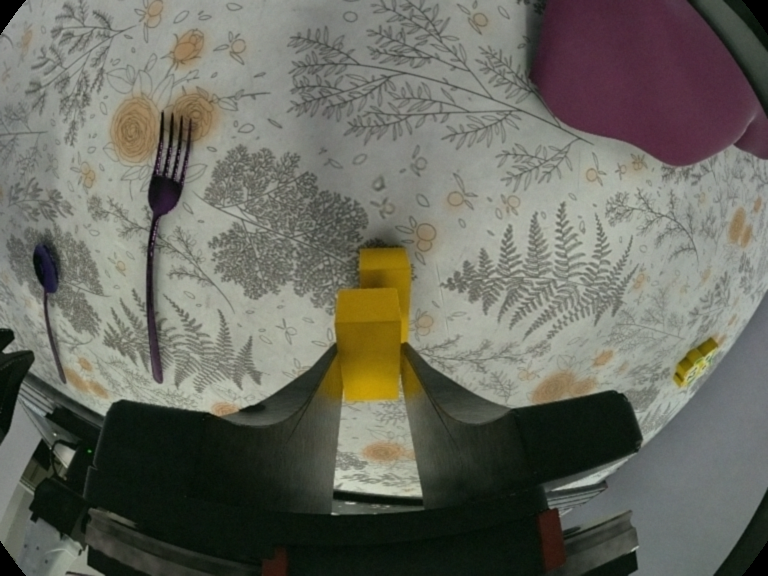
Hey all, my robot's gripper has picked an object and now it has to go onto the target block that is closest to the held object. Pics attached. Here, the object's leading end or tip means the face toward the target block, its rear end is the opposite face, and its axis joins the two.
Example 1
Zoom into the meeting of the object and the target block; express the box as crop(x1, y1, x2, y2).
crop(280, 240, 460, 420)
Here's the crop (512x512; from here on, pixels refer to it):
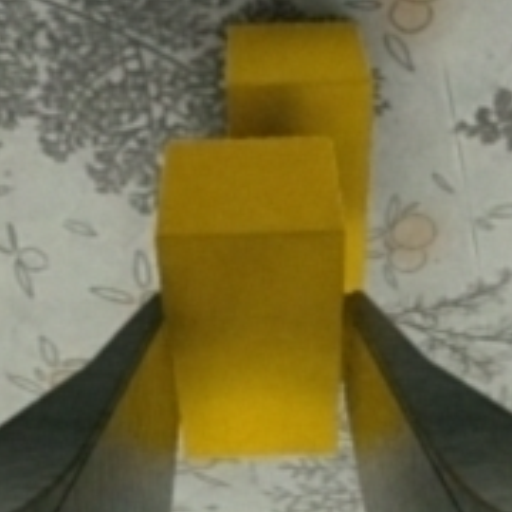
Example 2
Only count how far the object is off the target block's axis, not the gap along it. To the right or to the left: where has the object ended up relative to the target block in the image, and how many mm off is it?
To the left, 8.9 mm
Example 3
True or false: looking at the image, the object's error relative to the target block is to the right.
False
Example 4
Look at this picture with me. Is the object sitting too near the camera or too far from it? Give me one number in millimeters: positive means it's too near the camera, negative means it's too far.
-3.2 mm
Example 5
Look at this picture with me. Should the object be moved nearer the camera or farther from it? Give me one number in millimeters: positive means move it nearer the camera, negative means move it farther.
+3.2 mm
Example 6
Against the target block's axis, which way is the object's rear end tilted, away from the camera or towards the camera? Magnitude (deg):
away, 1.3°
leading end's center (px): [253, 258]
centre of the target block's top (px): [300, 203]
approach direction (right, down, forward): [-0.05, -0.52, 0.86]
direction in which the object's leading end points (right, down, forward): [-0.05, -0.53, 0.84]
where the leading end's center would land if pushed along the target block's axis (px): [252, 220]
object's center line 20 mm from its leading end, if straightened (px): [255, 338]
